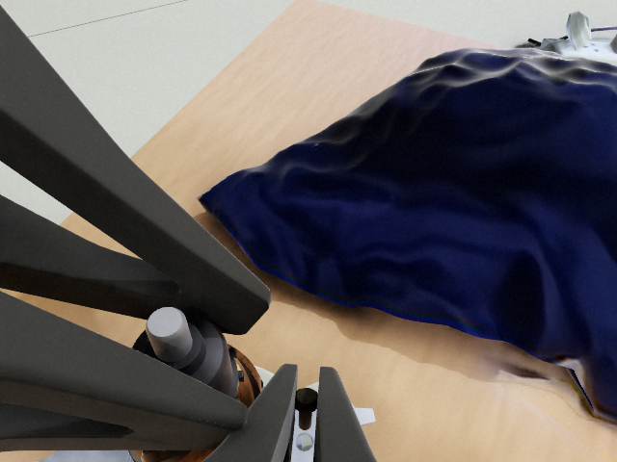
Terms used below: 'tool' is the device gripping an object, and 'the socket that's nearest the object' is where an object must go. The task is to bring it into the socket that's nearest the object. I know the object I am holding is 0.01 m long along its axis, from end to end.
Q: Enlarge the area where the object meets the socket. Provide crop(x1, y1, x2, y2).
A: crop(250, 362, 350, 462)
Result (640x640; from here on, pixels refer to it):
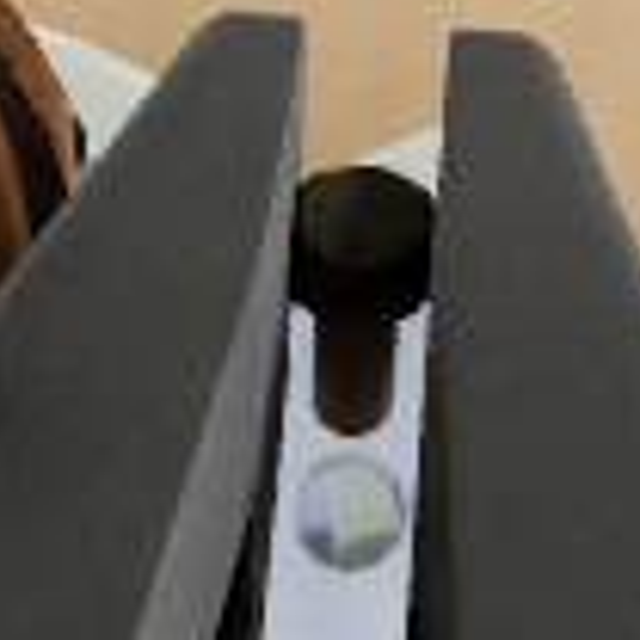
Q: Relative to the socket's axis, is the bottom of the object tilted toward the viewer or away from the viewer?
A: Toward
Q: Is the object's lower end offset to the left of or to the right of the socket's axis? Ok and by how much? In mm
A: Left, 0.1 mm
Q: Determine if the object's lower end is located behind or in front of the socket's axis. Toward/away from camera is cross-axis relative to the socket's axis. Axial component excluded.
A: In front
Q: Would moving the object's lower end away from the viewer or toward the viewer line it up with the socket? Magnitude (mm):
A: Away, 1.9 mm
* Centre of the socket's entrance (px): [347, 512]
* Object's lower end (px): [351, 409]
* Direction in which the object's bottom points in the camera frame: [-0.04, 0.83, 0.56]
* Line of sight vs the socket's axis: 18 degrees
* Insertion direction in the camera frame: [-0.03, 0.65, 0.76]
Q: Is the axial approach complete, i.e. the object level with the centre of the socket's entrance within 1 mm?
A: No
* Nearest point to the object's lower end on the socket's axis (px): [360, 353]
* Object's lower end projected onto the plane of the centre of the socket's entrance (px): [339, 564]
